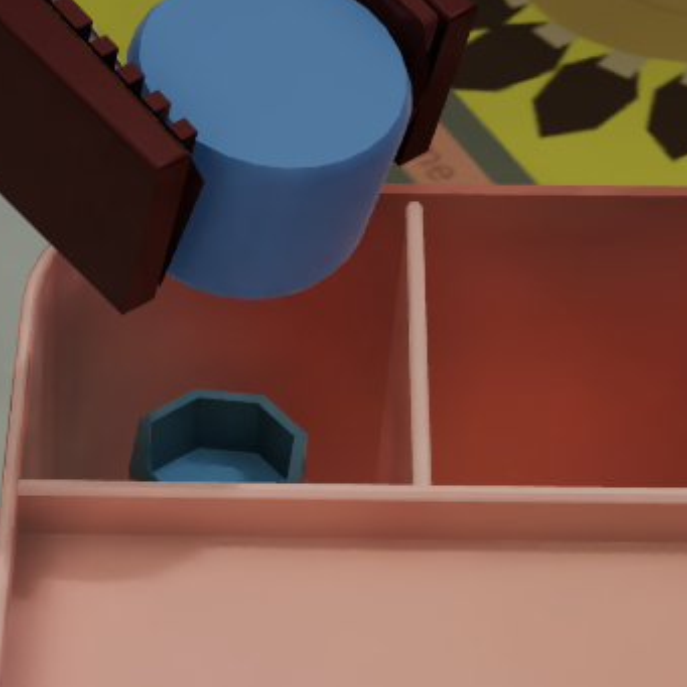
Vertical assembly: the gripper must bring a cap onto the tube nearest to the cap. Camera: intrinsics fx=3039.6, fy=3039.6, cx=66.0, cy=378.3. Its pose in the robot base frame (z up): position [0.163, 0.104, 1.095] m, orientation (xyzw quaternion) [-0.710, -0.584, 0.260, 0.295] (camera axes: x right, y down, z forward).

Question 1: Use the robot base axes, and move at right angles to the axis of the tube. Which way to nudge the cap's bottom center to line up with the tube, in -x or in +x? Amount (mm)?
10.0 mm -x
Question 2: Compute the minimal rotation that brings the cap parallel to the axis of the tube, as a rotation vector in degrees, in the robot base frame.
[7, -10, 0]
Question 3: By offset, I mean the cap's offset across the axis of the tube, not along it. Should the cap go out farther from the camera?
Yes
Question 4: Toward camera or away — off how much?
9.9 mm toward the camera.
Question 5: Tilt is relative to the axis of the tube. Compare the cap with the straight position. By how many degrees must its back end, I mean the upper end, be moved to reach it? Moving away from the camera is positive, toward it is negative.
+9°
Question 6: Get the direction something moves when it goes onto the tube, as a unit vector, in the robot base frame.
[0.00, 0.00, -1.00]
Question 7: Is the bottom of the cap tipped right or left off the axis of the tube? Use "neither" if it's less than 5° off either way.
left
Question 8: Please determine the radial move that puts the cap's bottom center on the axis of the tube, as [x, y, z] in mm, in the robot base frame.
[-10.0, 0.8, 0.0]
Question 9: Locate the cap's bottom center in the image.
(236, 206)
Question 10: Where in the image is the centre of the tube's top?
(218, 449)
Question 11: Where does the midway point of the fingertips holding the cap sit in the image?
(294, 154)
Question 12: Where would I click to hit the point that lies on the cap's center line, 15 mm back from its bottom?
(262, 107)
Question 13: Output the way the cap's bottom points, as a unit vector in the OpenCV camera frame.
[-0.12, 0.60, 0.79]
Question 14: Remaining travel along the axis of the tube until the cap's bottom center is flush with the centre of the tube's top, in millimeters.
44.8 mm
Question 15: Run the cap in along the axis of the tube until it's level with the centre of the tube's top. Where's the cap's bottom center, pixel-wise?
(230, 513)
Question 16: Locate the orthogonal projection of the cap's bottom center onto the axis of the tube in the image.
(223, 144)
